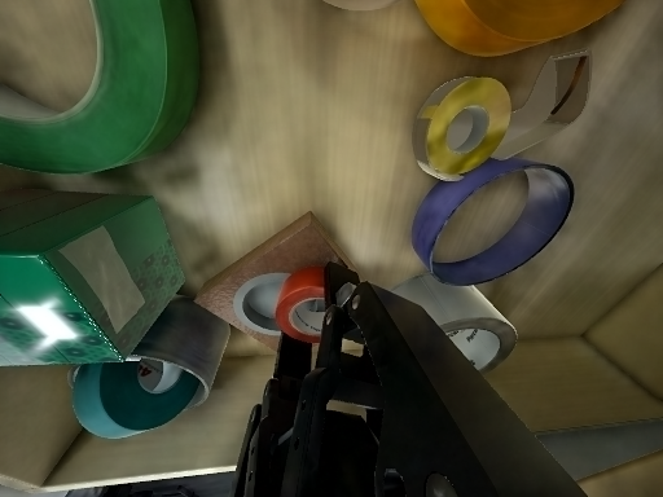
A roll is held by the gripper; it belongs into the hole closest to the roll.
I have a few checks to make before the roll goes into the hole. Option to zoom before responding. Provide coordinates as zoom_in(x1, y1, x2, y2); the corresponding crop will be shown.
zoom_in(170, 110, 470, 410)
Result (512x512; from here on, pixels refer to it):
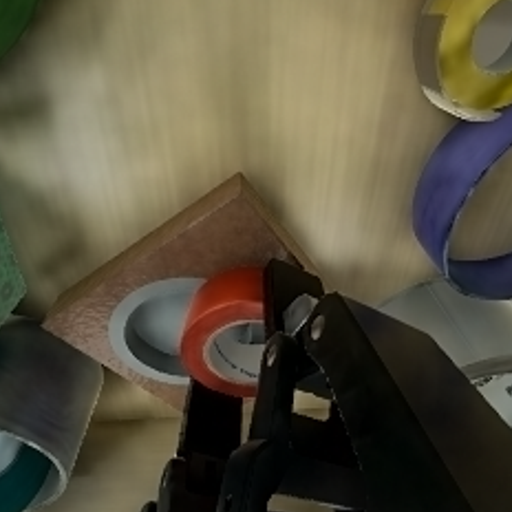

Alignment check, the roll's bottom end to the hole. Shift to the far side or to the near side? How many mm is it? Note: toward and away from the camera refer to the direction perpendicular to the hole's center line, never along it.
16.8 mm to the far side

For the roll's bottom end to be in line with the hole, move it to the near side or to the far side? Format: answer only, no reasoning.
Far side
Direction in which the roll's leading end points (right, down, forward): [-0.03, -0.53, 0.85]
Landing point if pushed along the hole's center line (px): (253, 309)
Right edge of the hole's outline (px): (251, 336)

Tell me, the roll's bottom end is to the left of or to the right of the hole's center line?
Right

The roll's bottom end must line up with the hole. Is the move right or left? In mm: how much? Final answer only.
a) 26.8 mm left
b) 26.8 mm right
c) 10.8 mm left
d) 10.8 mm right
a
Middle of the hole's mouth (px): (189, 337)
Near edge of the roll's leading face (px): (259, 265)
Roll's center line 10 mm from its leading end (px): (253, 336)
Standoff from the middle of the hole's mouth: 4.8 mm
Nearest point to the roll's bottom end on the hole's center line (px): (188, 346)
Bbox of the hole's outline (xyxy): [124, 289, 251, 376]
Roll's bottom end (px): (254, 317)

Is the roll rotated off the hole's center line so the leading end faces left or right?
Right

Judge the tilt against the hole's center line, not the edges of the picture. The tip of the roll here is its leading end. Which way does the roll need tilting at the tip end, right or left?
Left
